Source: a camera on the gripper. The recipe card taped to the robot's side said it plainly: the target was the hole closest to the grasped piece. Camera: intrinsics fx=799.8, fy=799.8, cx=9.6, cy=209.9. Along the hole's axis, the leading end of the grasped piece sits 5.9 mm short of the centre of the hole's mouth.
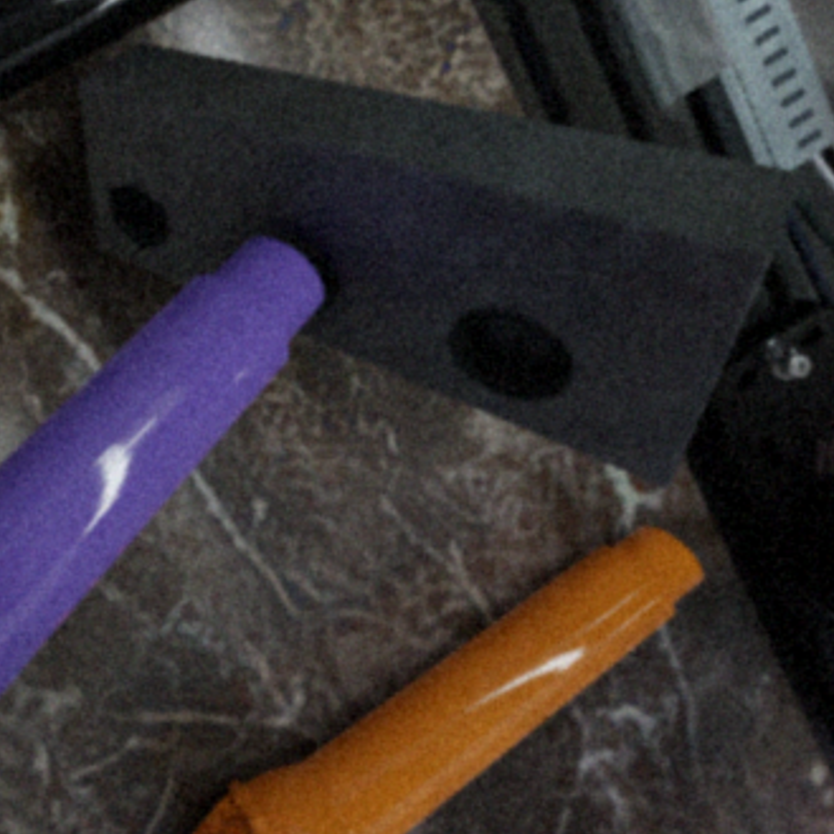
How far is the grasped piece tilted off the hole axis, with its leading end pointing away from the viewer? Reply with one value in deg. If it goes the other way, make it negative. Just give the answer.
-12
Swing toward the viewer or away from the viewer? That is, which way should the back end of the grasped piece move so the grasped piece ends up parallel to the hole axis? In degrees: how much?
toward, 12°
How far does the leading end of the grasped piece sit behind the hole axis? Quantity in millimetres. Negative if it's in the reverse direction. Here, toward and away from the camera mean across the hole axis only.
-4.4
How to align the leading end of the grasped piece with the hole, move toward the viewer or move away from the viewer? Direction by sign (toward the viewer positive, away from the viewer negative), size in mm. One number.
-4.4
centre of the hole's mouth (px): [293, 274]
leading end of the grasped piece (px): [283, 271]
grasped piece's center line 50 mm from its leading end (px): [165, 396]
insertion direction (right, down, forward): [0.70, -0.48, 0.53]
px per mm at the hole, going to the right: 3.8
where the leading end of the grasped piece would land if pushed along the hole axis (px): [294, 260]
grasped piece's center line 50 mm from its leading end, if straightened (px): [175, 380]
